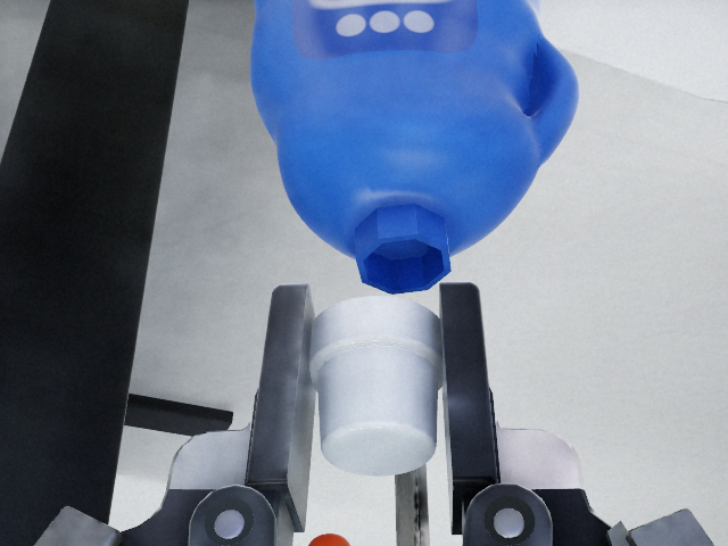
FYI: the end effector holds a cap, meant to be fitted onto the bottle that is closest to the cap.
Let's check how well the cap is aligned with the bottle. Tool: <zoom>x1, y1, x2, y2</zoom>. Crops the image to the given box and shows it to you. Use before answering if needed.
<zoom>90, 106, 530, 546</zoom>
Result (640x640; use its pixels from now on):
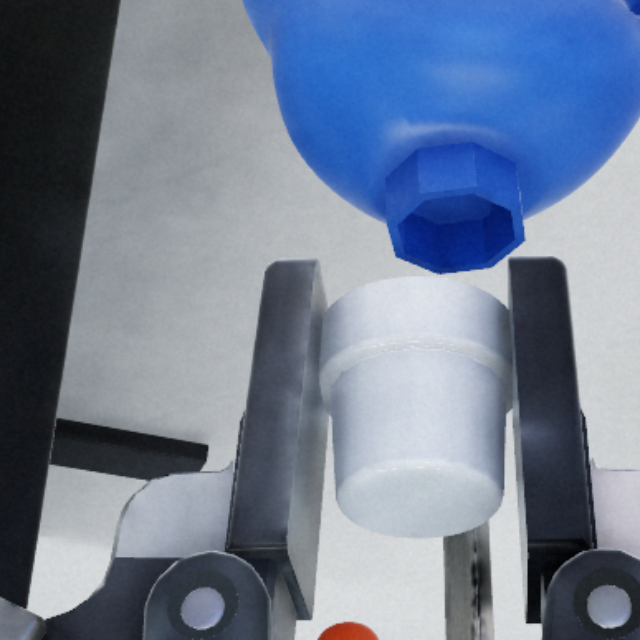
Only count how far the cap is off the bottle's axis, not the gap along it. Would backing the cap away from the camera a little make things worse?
No
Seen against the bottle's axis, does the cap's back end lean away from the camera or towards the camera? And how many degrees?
towards, 1°
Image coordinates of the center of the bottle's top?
[456, 233]
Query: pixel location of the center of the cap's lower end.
[417, 332]
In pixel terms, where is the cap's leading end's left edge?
[318, 336]
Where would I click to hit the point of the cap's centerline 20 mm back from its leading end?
[420, 476]
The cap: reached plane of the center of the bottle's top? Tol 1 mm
no
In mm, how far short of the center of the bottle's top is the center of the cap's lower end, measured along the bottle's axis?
20 mm
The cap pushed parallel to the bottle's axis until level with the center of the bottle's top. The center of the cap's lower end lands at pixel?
[412, 208]
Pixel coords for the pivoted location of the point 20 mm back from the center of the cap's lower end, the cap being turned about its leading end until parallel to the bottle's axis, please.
[422, 477]
